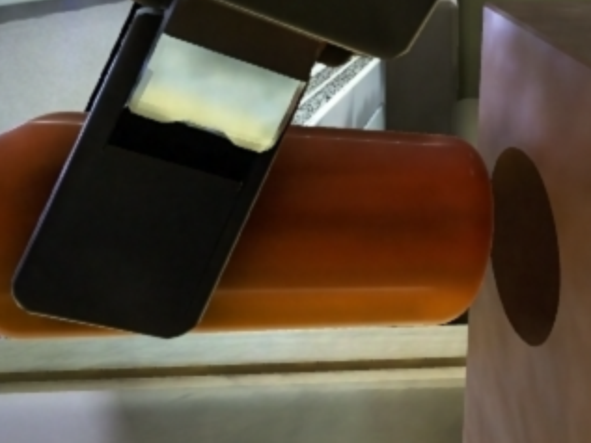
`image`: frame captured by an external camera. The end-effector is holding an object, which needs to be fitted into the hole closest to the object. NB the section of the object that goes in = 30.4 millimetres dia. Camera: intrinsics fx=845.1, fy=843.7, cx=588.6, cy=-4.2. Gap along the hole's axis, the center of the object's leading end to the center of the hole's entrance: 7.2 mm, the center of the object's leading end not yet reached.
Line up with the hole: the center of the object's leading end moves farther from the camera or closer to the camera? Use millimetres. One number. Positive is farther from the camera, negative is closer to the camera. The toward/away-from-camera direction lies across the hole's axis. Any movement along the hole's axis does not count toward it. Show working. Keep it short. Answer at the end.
Leading end at [469, 227], hole at [520, 244]
Gap along the axis ≈ 7.2 mm
Pushed straight in, it lands at [509, 221]
Its miss has a component of 8.2 px farther from the camera
Scale that way ≈ 2.07 px/mm
Offset = 8.2 / 2.07 = 4.0 mm
Final answer: -4.0
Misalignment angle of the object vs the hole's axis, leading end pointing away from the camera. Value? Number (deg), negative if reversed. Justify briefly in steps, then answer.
If it were straight, the object would be seen about 72° from end-on
It's seen about 69° from end-on
Its back end leans 72 - 69 = 3° closer to the camera, so its leading end points farther from the camera
Final answer: +3
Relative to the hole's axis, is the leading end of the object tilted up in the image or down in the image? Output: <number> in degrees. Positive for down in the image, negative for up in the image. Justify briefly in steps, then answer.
Leading end at [469, 227]
50 mm back along its center line: [137, 218]
If it were straight, that would be at [132, 275]
The difference has a component of 55.6 px up in the image
At about 7.24 px/mm, that's 55.6 / 7.24 = 7.7 mm
Its back end leans asin(7.7 / 50) = 9° that way, so its leading end points down in the image
Final answer: +9
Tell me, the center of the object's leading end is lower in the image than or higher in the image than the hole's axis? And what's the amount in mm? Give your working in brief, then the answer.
Leading end at [469, 227], hole at [520, 244]
Gap along the axis ≈ 7.2 mm
Pushed straight in, it lands at [509, 221]
Its miss has a component of 24.1 px up in the image
Scale that way ≈ 6.07 px/mm
Offset = 24.1 / 6.07 = 4.0 mm
Final answer: higher, 4.0 mm
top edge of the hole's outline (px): [508, 147]
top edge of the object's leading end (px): [472, 146]
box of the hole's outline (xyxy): [487, 146, 560, 345]
